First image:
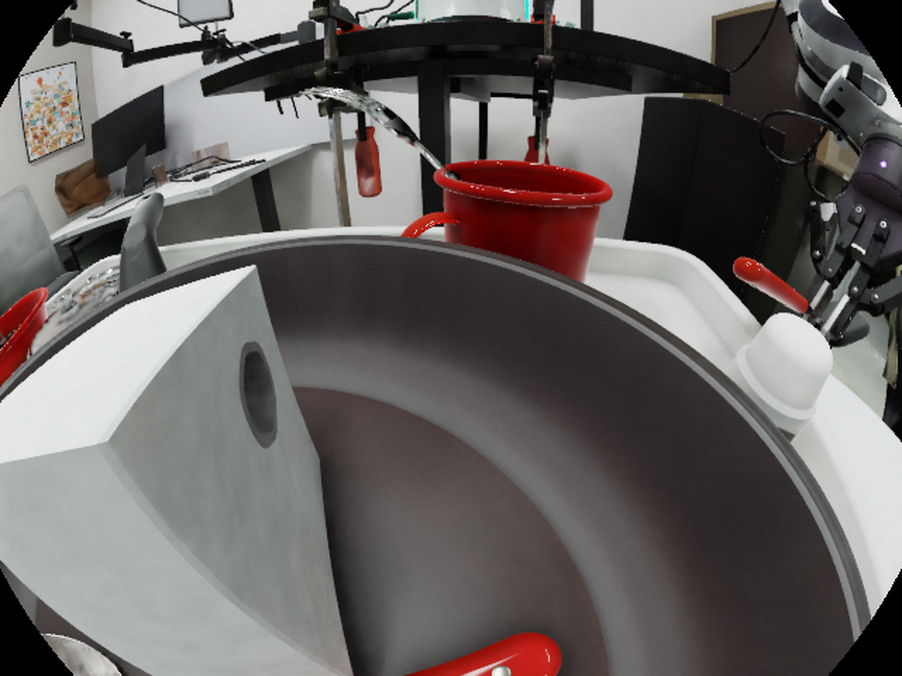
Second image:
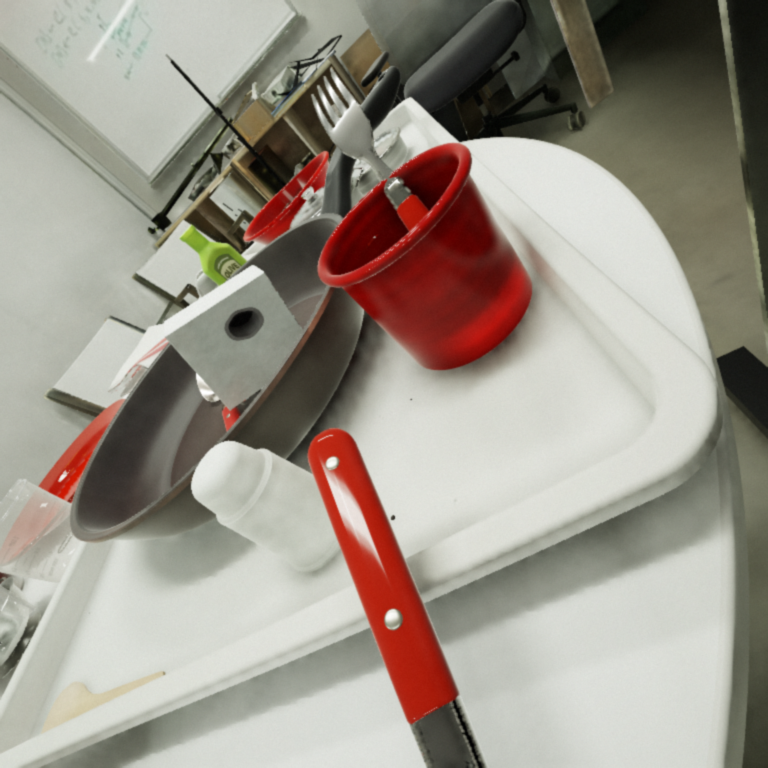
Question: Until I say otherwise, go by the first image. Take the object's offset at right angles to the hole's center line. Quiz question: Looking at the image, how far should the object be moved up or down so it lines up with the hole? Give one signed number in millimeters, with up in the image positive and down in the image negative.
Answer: -2.6 mm
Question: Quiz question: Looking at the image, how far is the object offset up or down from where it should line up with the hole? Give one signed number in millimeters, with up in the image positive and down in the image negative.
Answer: +2.6 mm
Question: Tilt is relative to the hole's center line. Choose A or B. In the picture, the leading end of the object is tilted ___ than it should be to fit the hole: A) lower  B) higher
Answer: B
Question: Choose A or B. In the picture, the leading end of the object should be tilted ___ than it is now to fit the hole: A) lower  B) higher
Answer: A
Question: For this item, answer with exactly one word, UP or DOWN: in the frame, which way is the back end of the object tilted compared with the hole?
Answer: DOWN
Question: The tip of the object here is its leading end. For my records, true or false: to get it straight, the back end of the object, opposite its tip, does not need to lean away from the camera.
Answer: False
